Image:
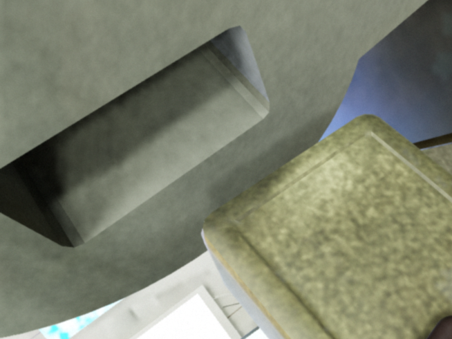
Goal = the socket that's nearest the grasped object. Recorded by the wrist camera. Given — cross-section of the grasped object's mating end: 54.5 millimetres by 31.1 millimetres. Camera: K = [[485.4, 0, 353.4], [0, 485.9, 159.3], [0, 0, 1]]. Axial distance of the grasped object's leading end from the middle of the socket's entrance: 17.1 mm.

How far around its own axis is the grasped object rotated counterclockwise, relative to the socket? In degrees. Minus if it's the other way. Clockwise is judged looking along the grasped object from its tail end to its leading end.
-8

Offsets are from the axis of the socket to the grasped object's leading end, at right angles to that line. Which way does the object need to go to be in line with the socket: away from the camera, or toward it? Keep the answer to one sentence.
It needs to go toward the camera.

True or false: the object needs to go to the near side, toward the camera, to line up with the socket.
True

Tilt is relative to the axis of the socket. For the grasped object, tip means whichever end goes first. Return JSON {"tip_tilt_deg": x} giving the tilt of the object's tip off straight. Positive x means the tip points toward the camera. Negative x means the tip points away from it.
{"tip_tilt_deg": -4}

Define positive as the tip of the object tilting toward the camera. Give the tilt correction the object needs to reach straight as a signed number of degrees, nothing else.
4

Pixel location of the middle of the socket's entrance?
(152, 143)

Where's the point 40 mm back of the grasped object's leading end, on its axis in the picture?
(399, 304)

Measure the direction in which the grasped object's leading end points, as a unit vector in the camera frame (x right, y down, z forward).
[-0.65, -0.62, 0.43]

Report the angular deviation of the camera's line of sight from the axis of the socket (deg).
52°

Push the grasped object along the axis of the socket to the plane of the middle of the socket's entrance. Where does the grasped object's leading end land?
(255, 147)

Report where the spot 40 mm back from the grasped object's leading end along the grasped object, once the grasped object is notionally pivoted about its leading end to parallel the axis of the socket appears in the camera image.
(399, 307)
